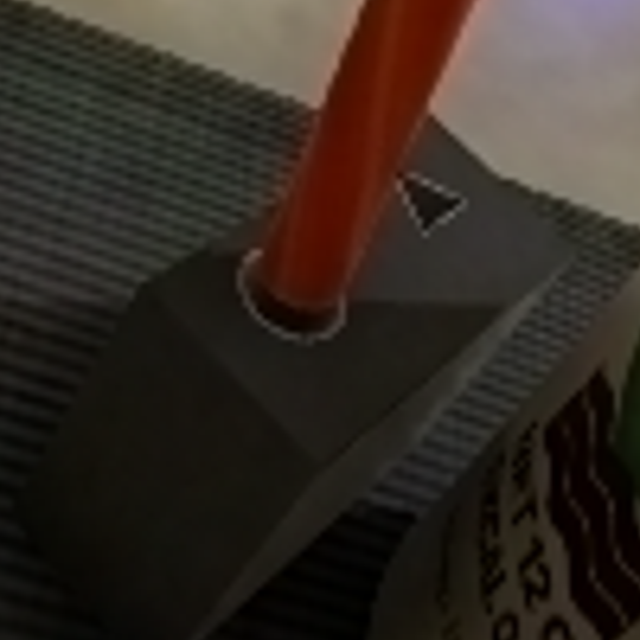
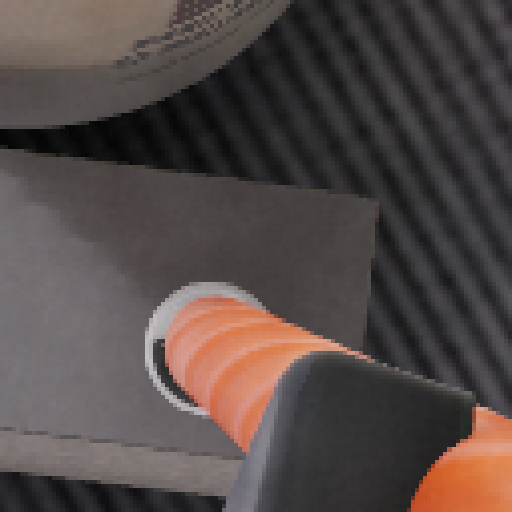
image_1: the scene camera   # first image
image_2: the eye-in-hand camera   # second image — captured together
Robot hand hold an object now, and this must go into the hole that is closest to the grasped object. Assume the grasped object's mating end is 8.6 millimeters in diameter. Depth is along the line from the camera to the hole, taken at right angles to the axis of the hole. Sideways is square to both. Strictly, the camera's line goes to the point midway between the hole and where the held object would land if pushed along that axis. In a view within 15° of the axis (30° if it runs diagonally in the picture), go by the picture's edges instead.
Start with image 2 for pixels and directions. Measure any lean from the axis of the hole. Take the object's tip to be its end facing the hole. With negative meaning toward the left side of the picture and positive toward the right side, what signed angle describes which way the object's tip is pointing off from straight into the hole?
+2°
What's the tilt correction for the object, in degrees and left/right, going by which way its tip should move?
2° left
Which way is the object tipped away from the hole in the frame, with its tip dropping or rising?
rising
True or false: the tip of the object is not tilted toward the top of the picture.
False
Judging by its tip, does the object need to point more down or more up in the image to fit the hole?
down
